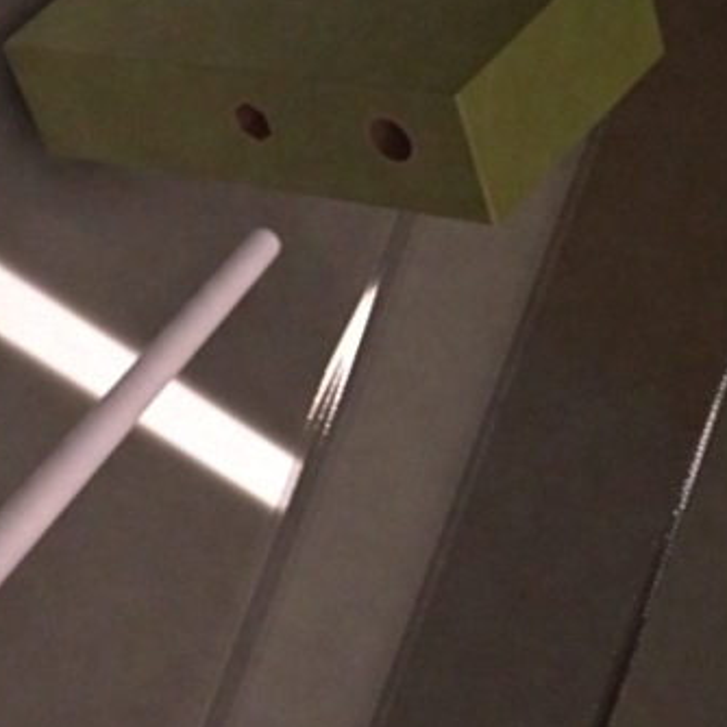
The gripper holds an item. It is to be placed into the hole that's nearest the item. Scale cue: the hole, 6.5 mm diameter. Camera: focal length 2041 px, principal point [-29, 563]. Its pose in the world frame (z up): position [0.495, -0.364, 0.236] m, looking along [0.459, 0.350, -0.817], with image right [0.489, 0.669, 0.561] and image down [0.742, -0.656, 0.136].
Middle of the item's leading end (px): [268, 238]
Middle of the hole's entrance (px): [390, 140]
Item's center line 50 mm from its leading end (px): [45, 494]
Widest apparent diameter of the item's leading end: 34 px
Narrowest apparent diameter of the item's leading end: 23 px
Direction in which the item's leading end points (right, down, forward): [0.57, -0.65, 0.50]
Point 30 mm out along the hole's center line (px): [243, 284]
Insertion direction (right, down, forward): [0.67, -0.66, 0.35]

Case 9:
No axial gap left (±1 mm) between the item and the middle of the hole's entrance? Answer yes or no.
No
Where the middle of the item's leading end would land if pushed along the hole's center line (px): [369, 140]
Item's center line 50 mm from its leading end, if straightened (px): [1, 498]

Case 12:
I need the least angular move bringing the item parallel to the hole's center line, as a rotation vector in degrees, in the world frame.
[10, 0, 1]

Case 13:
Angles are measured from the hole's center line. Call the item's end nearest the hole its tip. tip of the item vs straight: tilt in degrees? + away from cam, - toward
+9°

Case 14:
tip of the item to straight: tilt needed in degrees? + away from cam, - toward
-9°

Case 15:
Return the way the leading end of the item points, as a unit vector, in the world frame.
[0.02, 0.98, -0.17]

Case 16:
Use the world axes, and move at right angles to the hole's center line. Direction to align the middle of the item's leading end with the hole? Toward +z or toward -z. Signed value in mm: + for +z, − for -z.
3.6

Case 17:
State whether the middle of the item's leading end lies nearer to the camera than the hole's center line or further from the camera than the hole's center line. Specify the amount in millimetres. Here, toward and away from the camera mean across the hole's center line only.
Further, 3.1 mm

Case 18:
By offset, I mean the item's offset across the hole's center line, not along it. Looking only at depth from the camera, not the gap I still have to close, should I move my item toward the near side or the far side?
Toward the near side.
